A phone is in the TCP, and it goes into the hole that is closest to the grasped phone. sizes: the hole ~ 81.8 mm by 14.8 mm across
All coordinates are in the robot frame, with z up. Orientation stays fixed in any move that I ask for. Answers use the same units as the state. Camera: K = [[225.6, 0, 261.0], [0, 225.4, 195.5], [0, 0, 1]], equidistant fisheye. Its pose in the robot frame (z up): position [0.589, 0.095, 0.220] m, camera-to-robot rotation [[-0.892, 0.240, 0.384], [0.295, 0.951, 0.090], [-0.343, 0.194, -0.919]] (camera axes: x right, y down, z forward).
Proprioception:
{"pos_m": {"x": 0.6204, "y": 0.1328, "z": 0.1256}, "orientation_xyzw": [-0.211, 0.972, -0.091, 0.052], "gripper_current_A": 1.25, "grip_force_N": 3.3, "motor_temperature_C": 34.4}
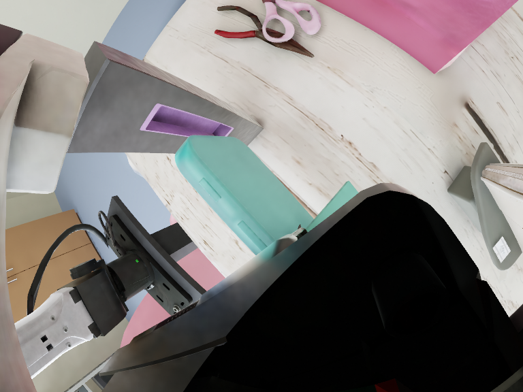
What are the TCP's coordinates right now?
{"x": 0.6204, "y": 0.1328, "z": 0.1256}

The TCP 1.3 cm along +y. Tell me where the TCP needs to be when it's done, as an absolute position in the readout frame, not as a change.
{"x": 0.6204, "y": 0.1458, "z": 0.1256}
